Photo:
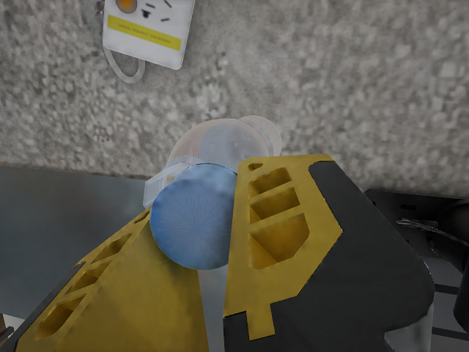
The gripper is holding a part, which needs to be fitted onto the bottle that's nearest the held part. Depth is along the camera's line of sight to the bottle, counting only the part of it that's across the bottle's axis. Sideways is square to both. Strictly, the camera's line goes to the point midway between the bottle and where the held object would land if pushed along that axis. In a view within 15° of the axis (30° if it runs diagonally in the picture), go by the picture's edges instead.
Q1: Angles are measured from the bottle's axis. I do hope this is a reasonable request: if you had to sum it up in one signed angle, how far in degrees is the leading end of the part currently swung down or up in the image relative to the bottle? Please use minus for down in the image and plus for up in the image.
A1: +5°

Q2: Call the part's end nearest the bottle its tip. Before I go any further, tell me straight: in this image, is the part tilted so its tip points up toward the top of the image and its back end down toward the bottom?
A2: Yes

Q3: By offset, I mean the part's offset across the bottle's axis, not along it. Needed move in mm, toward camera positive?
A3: -15.3 mm

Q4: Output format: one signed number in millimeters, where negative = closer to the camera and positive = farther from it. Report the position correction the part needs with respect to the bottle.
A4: 15.3
